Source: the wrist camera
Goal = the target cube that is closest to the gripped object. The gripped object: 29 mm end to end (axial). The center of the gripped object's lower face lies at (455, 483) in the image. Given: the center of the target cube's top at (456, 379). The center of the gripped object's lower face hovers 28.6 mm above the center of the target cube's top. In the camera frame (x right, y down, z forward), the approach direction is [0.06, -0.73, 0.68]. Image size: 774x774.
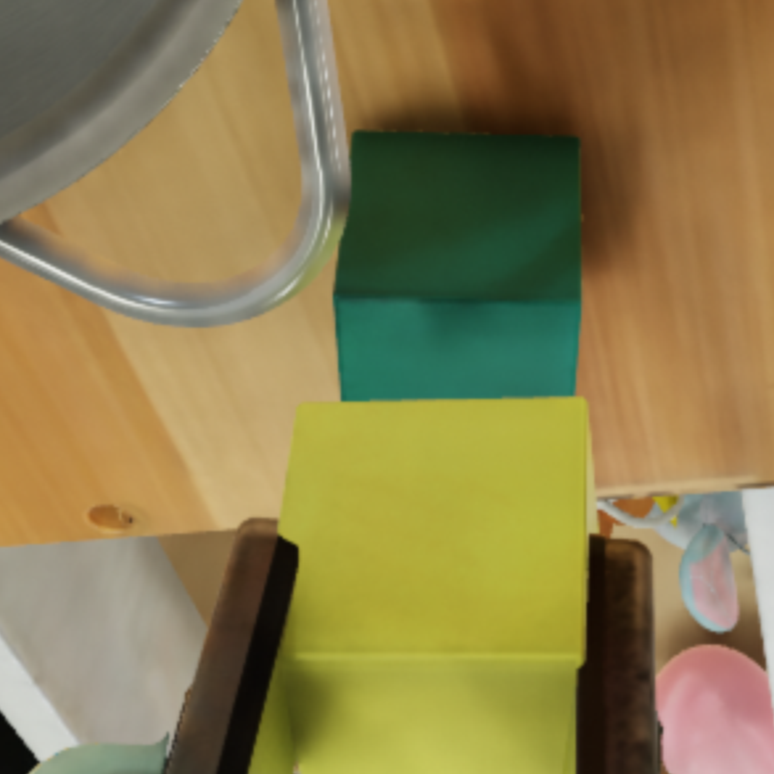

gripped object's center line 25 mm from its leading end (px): (439, 697)
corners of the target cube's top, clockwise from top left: (330, 295), (584, 302), (572, 456), (342, 448)
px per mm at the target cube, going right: 8.2
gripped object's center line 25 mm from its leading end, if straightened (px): (444, 698)
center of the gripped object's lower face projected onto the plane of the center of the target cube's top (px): (465, 281)
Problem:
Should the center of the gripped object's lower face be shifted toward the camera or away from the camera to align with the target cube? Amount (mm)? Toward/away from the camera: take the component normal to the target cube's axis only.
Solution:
away, 17.9 mm
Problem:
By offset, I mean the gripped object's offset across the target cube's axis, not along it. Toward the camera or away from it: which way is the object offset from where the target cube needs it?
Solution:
Toward
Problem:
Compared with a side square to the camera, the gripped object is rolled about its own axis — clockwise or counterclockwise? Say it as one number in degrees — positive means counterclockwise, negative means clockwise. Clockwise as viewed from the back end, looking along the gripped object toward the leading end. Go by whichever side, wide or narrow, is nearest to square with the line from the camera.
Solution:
8.7
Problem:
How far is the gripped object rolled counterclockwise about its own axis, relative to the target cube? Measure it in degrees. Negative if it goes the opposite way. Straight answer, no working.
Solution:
6.2
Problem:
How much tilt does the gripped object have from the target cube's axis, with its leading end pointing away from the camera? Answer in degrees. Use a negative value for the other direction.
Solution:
-0.1
